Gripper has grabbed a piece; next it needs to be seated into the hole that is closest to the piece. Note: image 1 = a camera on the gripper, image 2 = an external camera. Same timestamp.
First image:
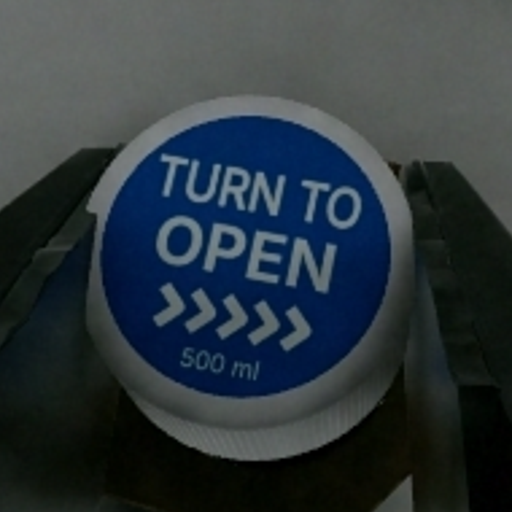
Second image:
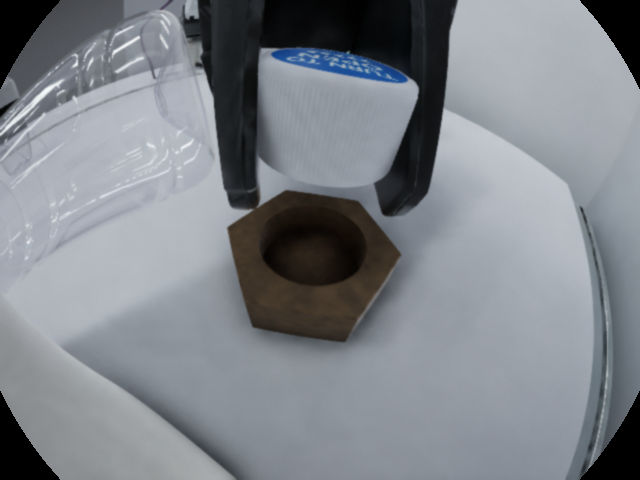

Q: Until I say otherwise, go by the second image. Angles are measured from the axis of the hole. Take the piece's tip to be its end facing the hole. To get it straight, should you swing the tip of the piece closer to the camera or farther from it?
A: closer

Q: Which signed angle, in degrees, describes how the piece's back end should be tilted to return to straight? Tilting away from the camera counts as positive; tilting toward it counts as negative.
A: +6°

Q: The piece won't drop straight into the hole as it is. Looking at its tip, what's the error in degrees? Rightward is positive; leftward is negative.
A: -3°

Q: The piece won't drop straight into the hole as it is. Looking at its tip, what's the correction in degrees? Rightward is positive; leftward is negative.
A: +3°
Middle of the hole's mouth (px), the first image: (267, 328)
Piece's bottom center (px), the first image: (258, 302)
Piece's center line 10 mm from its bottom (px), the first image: (251, 275)
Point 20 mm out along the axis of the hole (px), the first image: (261, 308)
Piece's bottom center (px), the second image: (324, 143)
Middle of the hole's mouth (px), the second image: (313, 239)
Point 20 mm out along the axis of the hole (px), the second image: (320, 180)
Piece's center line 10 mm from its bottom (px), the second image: (333, 100)
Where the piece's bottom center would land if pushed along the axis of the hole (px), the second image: (312, 238)
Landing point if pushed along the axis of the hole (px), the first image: (267, 331)
